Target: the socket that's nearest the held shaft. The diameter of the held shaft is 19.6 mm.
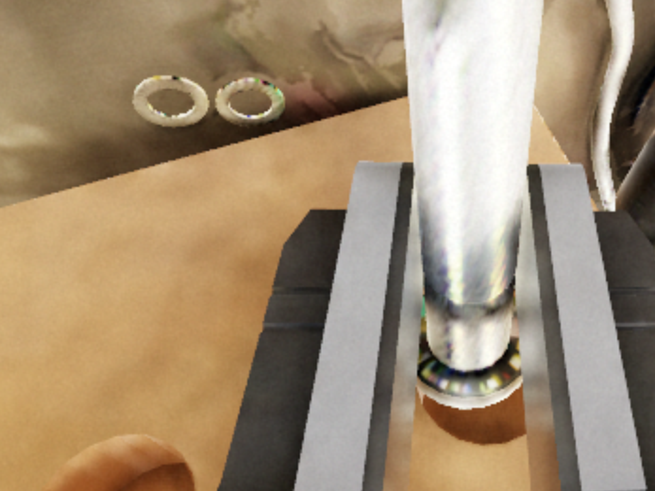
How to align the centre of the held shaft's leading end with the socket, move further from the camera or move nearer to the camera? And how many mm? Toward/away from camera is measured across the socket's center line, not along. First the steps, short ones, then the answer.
Leading end at (468, 349), socket at (487, 369)
Gap along the axis ≈ 10.0 mm
Pushed straight in, it lands at (468, 372)
Its miss has a component of 3.4 px nearer to the camera
Scale that way ≈ 5.96 px/mm
Offset = 3.4 / 5.96 = 0.6 mm
Answer: further, 0.6 mm
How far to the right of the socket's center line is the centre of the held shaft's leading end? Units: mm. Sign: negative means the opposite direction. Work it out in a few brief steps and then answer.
Leading end at (468, 349), socket at (487, 369)
Gap along the axis ≈ 10.0 mm
Pushed straight in, it lands at (468, 372)
Its miss has a component of 18.7 px to the left
Scale that way ≈ 6.06 px/mm
Offset = 18.7 / 6.06 = 3.1 mm
Answer: -3.1
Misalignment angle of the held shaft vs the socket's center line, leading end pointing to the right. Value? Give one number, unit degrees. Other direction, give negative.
0
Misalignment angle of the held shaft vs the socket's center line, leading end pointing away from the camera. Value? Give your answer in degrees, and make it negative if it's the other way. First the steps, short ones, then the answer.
If it were straight, the held shaft would be seen about 21° from end-on
It's seen about 30° from end-on
Its tail end leans 30 - 21 = 9° further from the camera, so its leading end points nearer to the camera
Answer: -9
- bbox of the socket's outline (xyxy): [416, 302, 558, 445]
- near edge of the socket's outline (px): (485, 445)
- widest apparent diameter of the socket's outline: 144 px
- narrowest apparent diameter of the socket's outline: 141 px
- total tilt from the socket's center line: 8°
